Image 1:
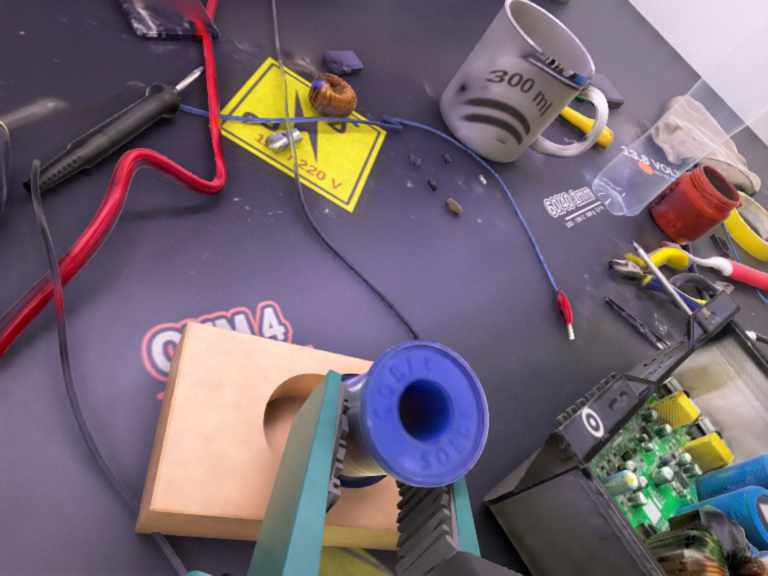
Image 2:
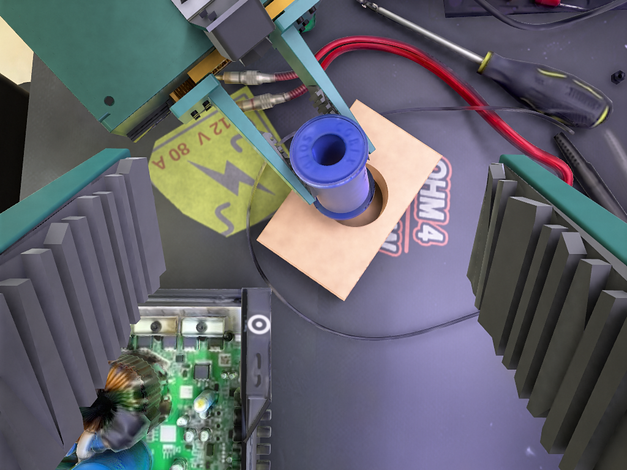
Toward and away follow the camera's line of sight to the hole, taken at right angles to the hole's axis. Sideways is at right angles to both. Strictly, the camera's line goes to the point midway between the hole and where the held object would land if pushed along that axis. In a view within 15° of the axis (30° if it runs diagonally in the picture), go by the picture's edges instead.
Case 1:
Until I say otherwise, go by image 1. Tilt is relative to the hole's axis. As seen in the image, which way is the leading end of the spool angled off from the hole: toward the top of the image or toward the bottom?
top

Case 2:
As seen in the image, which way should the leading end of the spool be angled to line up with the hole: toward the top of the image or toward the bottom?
bottom

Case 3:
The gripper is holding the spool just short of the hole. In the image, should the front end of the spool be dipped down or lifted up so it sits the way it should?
down

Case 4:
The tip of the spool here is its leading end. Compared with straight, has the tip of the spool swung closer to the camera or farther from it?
farther

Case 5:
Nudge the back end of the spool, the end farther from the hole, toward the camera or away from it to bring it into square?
Away from it

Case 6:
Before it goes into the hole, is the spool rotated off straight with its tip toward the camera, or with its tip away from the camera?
It's rotated with its tip away from the camera.

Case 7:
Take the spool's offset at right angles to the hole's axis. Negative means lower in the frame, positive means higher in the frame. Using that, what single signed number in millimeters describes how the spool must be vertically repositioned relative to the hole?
+9.1 mm

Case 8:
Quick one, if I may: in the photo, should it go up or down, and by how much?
Up, 9.1 mm
